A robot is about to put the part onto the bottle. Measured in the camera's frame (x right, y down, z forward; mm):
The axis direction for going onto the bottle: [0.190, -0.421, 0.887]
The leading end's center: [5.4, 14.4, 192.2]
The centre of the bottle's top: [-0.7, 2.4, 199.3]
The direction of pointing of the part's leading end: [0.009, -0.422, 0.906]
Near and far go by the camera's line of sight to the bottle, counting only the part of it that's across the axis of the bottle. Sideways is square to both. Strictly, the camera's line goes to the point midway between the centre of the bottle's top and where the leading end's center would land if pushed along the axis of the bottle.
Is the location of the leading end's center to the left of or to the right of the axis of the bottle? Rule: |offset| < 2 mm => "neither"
Right
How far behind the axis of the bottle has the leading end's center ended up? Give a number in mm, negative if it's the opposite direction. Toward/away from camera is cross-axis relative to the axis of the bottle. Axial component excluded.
4.8
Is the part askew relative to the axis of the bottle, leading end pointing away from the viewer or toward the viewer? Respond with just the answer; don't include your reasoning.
Away
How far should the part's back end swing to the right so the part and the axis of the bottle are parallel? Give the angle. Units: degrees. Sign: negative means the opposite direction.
-10
